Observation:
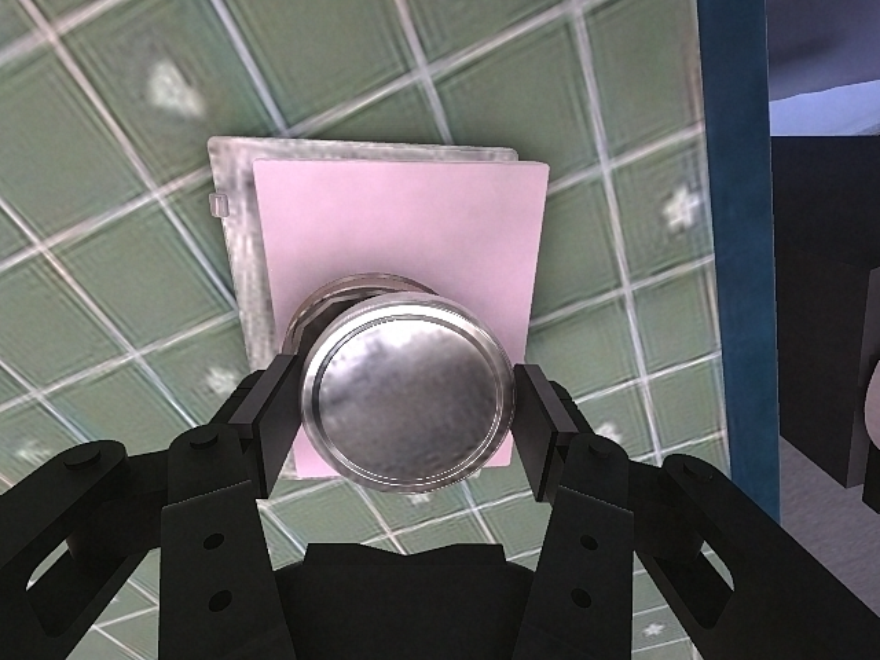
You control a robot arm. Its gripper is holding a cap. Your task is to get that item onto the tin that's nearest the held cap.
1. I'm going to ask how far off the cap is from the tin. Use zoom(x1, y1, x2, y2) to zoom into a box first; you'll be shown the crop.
zoom(140, 170, 630, 660)
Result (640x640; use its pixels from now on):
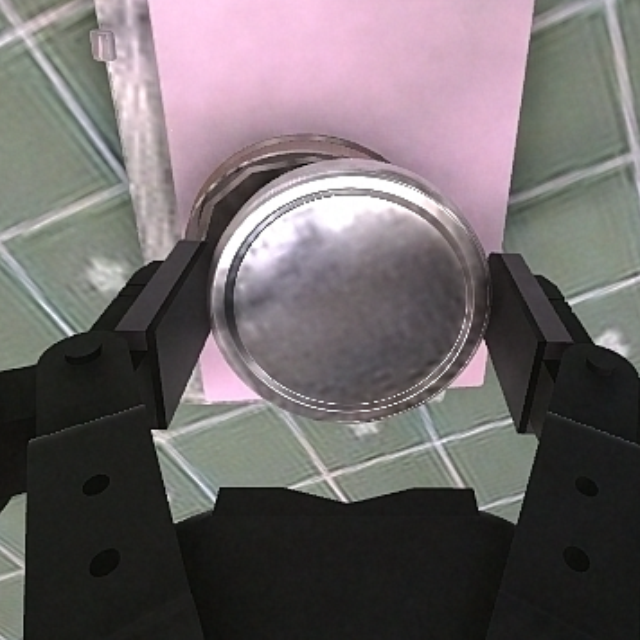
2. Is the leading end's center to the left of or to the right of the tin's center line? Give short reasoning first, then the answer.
Leading end at [352, 290], tin at [309, 266]
Gap along the axis ≈ 8.5 mm
Pushed straight on, it lands at [352, 271]
Its miss has a component of 43.1 px to the right
Scale that way ≈ 3.84 px/mm
Offset = 43.1 / 3.84 = 11.2 mm
Answer: Right
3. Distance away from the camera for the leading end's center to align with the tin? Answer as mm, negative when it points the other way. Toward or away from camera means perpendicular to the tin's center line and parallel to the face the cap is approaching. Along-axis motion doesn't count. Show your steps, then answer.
Leading end at [352, 290], tin at [309, 266]
Gap along the axis ≈ 8.5 mm
Pushed straight on, it lands at [352, 271]
Its miss has a component of 2.0 px further from the camera
Scale that way ≈ 3.23 px/mm
Offset = 2.0 / 3.23 = 0.6 mm
Answer: -0.6
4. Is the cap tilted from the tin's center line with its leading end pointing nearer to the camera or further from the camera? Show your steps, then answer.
Leading end at [352, 290]
10 mm back along its center line: [351, 309]
If it were straight, that would be at [351, 315]
The difference has a component of 5.3 px nearer to the camera
At about 3.52 px/mm, that's 5.3 / 3.52 = 1.5 mm
Its back end leans asin(1.5 / 10) = 9° that way, so its leading end points further from the camera
Answer: Further
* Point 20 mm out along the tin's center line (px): [301, 313]
